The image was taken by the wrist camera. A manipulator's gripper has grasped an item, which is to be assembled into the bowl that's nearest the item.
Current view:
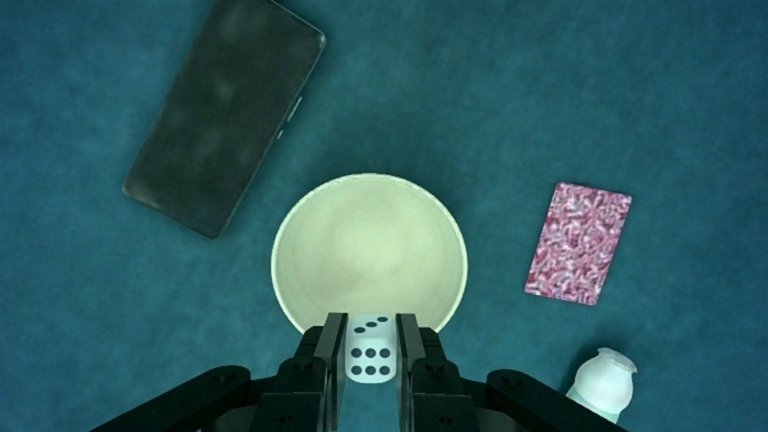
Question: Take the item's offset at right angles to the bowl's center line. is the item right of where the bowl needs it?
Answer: yes
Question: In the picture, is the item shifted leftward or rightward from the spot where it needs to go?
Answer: It's shifted rightward.
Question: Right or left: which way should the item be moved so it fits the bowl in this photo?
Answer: left
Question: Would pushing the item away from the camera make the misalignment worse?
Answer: No
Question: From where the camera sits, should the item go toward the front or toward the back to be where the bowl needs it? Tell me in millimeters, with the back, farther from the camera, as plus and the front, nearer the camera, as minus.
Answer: +12.0 mm
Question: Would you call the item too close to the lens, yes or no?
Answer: Yes
